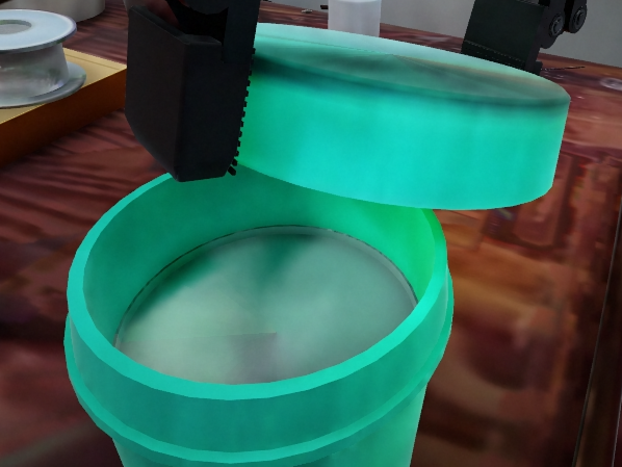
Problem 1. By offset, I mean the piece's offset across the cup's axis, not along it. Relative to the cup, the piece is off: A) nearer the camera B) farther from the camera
B
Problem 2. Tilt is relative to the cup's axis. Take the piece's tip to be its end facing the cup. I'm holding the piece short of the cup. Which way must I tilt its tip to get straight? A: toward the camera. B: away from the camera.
B
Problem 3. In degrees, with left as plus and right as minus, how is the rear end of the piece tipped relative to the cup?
-8°
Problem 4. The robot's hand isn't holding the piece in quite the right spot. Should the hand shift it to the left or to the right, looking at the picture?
It should shift it to the left.
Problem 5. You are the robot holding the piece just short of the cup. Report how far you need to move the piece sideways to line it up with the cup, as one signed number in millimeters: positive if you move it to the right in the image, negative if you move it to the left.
-18.7 mm
